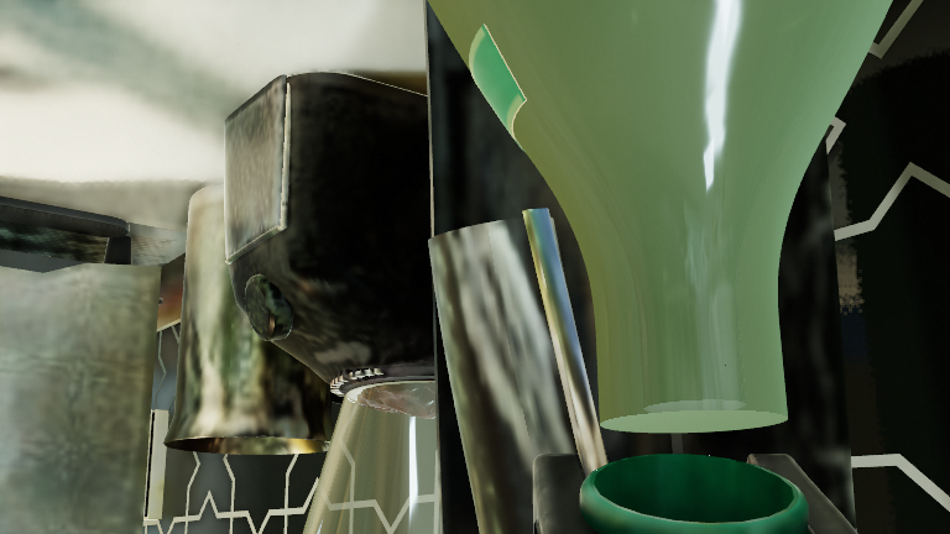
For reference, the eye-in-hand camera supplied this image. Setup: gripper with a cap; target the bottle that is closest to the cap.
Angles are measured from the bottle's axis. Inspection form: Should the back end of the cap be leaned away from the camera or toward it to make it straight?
The back end should be leaned 23° toward the camera.

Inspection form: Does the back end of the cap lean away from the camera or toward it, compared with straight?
The back end leans 23° away from the camera.

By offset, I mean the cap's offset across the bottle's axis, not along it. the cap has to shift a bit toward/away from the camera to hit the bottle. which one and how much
toward, 5.0 mm

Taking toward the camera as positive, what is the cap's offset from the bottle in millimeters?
-5.0 mm

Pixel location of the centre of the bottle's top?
(692, 422)

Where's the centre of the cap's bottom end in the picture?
(692, 485)

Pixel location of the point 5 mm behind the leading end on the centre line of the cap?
(691, 520)

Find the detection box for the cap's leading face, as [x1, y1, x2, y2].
[580, 451, 808, 528]

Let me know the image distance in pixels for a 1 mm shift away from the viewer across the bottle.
0.9

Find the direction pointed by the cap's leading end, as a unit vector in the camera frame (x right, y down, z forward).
[0.00, -0.99, -0.13]

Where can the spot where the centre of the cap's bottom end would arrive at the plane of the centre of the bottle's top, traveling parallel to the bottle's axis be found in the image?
(688, 426)
